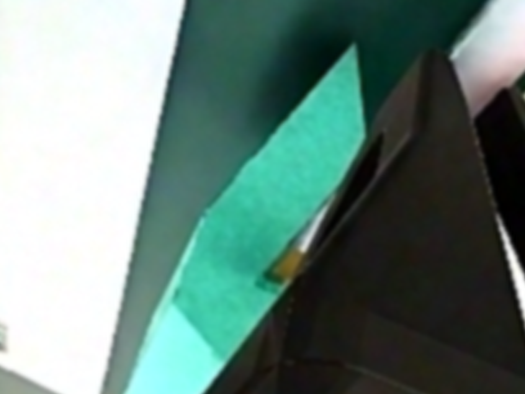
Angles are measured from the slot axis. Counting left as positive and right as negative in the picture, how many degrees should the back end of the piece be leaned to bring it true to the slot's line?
6°

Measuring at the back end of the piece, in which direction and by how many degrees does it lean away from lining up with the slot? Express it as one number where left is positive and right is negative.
-6°
